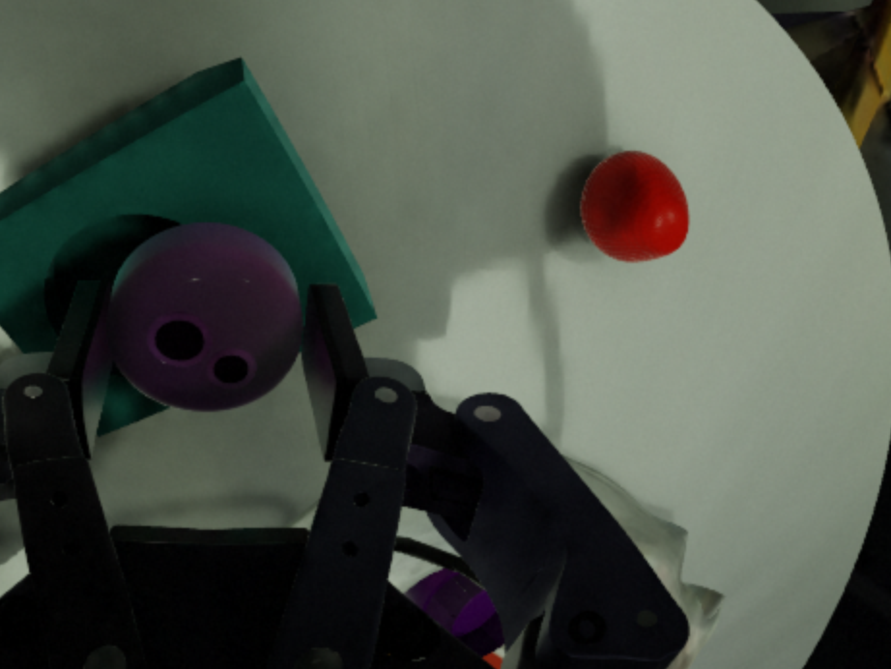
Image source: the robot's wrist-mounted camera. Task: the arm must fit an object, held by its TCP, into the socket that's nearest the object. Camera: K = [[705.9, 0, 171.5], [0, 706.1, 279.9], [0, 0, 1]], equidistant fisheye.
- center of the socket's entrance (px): [139, 303]
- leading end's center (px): [204, 305]
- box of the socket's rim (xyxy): [44, 214, 239, 379]
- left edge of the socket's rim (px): [41, 292]
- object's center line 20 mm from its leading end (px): [203, 355]
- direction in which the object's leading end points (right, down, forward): [0.05, -0.52, 0.85]
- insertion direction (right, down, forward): [0.06, -0.53, 0.84]
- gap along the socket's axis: 9.1 mm
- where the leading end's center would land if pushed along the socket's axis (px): [205, 284]
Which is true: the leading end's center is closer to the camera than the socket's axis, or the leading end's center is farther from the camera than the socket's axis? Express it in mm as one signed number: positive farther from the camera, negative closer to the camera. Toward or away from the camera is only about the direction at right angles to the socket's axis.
-7.8
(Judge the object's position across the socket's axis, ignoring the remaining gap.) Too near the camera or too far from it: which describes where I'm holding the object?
Too near the camera.
